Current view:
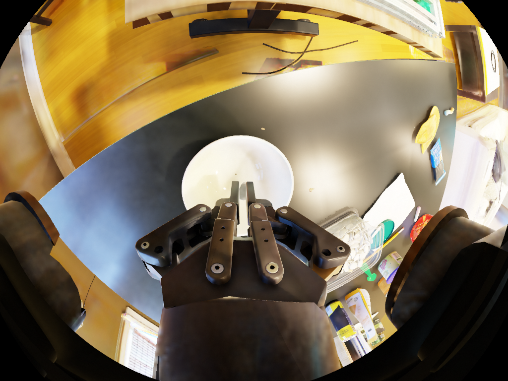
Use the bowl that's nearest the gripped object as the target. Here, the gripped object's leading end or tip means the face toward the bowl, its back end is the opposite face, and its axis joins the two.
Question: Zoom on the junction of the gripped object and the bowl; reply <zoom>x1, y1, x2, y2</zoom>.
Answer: <zoom>120, 60, 350, 290</zoom>
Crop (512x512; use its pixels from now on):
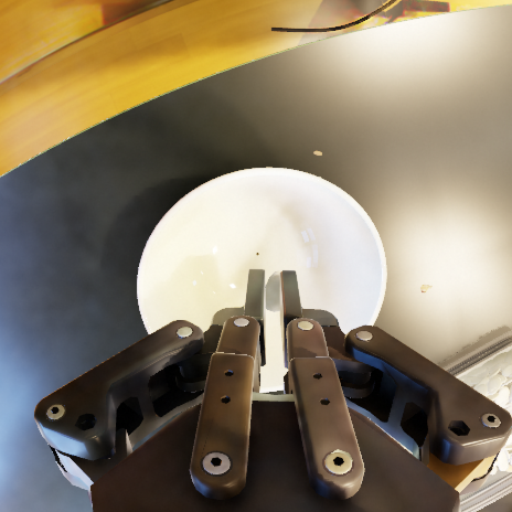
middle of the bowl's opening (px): (266, 296)
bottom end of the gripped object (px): (276, 289)
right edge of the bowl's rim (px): (381, 262)
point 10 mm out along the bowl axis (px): (269, 307)
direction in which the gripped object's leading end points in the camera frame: [-0.13, -0.54, 0.83]
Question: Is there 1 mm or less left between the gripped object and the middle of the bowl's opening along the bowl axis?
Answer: no
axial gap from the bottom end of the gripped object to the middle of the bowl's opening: 8 mm
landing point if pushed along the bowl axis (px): (273, 281)
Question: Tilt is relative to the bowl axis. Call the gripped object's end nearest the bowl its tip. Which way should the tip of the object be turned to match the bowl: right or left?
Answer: Left
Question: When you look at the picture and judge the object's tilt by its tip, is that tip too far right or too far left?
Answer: The tip is too far right.
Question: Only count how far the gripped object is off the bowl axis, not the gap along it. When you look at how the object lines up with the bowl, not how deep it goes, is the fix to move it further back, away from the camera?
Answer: Yes
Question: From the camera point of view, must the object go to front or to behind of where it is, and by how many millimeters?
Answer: To behind, 6 mm
